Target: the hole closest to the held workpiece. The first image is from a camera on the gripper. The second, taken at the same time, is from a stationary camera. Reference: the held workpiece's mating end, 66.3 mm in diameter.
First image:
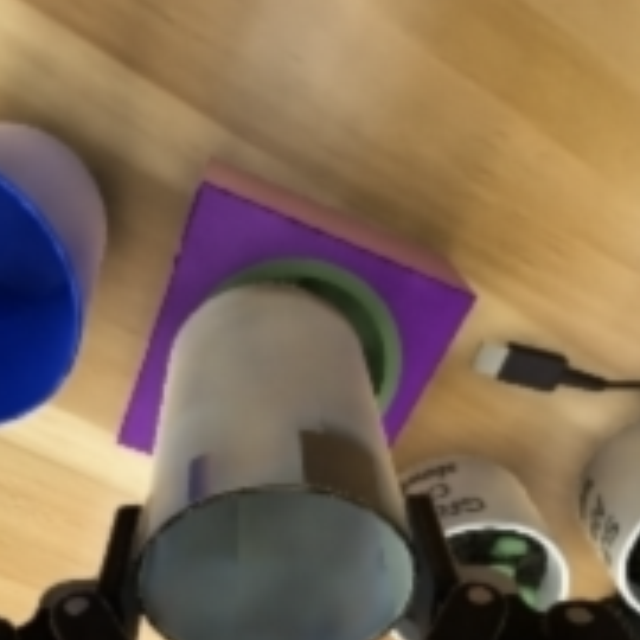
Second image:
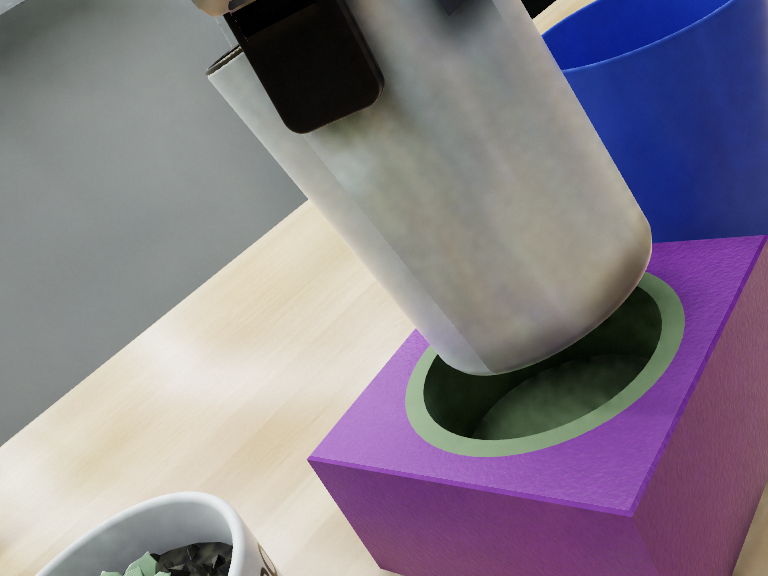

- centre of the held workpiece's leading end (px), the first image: (265, 368)
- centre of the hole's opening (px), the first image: (290, 371)
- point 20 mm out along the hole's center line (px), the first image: (293, 395)
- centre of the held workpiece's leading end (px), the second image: (545, 295)
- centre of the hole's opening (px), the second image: (536, 350)
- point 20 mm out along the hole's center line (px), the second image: (508, 291)
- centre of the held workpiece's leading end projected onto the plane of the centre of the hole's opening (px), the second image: (559, 326)
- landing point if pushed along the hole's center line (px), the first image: (265, 355)
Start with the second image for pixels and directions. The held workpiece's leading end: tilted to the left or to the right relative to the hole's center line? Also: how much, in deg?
9° right
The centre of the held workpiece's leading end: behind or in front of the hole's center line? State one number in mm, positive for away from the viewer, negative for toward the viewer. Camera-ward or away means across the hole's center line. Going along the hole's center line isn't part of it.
7
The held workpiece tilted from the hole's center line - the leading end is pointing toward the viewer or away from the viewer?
toward
